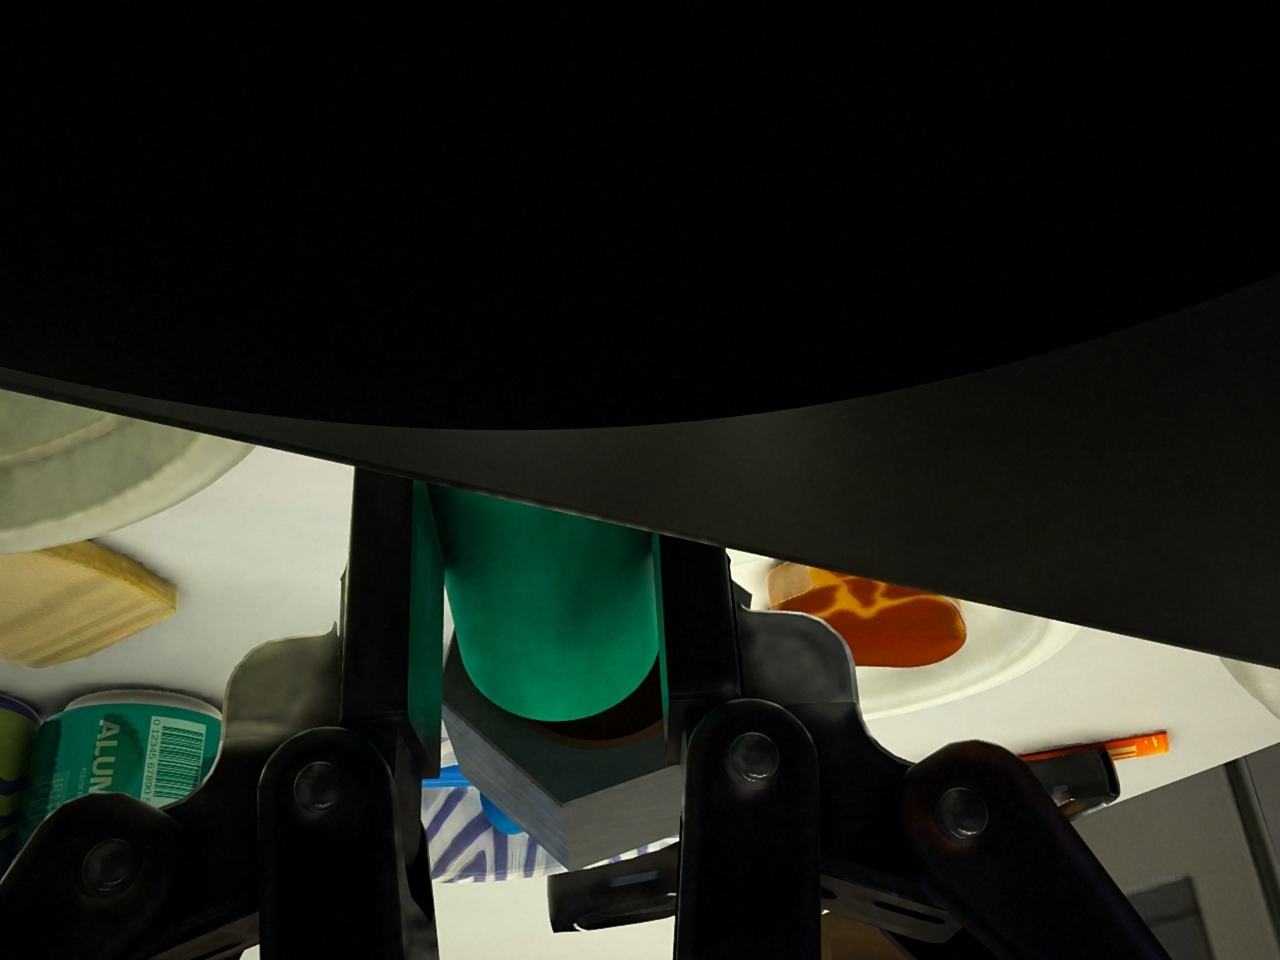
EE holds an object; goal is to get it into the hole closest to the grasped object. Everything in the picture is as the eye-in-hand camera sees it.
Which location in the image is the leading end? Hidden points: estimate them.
(560, 633)
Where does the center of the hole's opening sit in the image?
(597, 642)
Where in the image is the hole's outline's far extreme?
(591, 552)
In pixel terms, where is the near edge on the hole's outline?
(604, 740)
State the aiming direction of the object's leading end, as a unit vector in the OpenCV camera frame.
[0.02, 0.64, 0.76]
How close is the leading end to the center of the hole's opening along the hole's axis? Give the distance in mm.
12.3 mm
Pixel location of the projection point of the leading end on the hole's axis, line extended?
(596, 609)
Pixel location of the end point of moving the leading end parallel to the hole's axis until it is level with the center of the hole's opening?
(563, 666)
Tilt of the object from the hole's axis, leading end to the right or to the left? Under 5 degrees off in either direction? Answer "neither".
neither
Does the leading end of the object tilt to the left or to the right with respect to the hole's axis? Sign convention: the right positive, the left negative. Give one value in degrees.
+1
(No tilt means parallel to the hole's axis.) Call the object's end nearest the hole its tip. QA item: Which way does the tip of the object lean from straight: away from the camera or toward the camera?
The tip leans 10° toward the camera.
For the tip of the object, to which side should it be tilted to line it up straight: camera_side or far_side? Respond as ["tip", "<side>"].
["tip", "far_side"]
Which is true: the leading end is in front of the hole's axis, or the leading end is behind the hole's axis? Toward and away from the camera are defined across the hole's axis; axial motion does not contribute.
In front
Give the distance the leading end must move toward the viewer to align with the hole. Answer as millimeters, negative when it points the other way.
-3.5
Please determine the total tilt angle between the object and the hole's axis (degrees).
10
